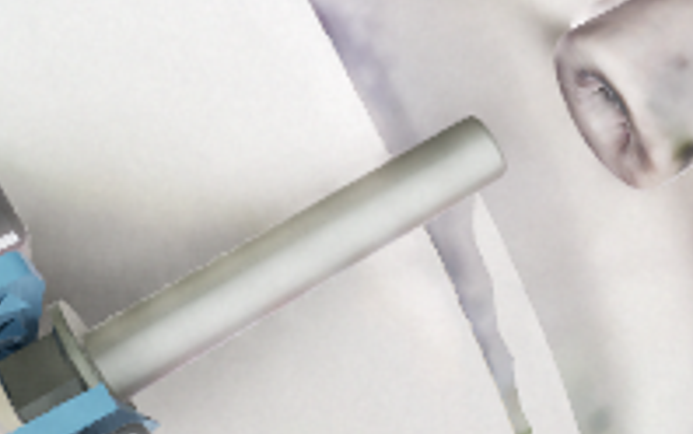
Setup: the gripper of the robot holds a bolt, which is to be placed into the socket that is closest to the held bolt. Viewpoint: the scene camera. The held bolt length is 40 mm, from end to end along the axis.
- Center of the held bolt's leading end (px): [491, 143]
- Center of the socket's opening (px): [603, 114]
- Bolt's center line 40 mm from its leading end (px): [25, 412]
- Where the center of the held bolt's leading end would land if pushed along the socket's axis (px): [561, 105]

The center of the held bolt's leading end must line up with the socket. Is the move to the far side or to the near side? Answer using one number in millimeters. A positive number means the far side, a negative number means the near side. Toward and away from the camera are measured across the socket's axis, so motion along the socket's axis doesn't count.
-7.5

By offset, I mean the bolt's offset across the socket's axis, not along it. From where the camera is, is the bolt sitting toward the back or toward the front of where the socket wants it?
back

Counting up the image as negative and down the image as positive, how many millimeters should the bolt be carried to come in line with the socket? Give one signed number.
+2.4 mm

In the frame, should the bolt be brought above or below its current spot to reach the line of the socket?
Below

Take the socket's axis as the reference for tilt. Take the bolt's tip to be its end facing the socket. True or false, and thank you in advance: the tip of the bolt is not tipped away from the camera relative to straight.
True

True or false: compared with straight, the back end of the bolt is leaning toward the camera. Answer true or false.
false
